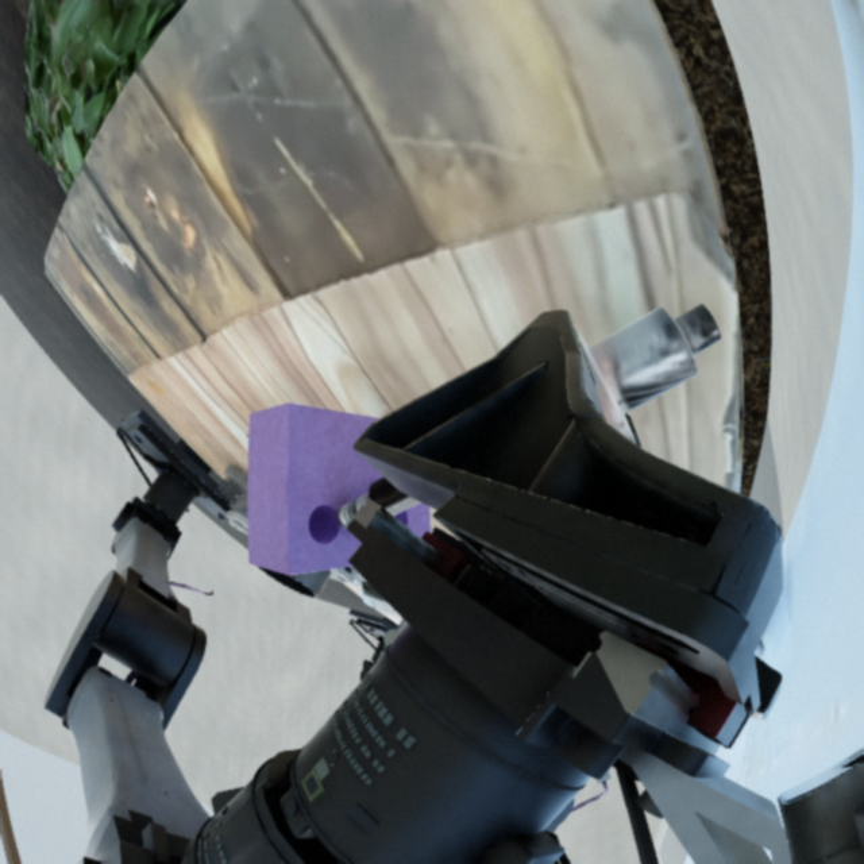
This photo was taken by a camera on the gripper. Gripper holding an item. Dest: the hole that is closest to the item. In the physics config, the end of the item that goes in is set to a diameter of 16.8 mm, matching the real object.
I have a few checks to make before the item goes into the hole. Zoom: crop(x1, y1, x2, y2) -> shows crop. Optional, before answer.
crop(260, 440, 400, 580)
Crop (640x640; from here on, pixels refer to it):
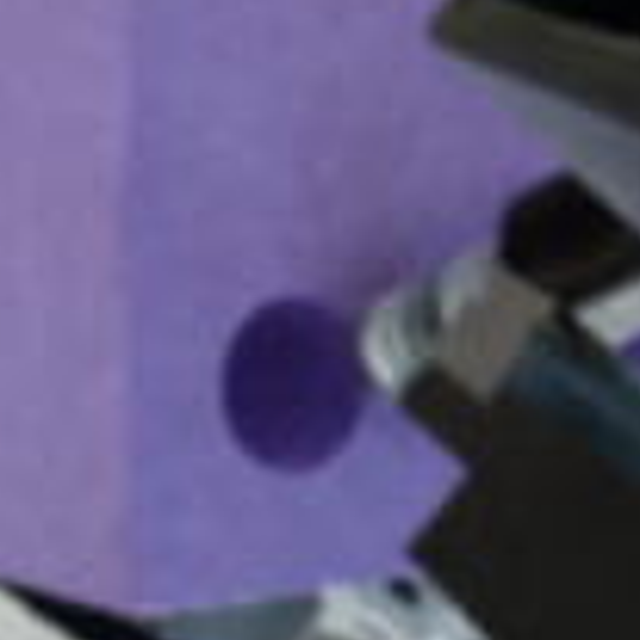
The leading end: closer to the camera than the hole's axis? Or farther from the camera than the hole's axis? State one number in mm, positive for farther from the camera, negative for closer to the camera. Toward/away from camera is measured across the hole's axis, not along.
9.8
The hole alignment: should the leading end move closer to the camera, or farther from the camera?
Closer
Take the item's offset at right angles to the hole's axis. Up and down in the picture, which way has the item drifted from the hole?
Up
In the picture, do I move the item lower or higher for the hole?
Move it lower in the picture.
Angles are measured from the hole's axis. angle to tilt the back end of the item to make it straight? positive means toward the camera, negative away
+4°
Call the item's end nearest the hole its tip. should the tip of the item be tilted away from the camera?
yes
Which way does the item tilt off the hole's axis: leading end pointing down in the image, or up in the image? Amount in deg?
22 degrees down
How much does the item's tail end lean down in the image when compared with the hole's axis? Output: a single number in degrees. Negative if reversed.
-22
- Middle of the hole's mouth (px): x=295, y=385
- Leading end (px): x=391, y=355
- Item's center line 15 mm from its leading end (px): x=497, y=303
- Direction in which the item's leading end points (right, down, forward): [-0.78, 0.45, 0.43]
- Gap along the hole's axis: 2.8 mm
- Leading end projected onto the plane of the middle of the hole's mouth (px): x=373, y=354
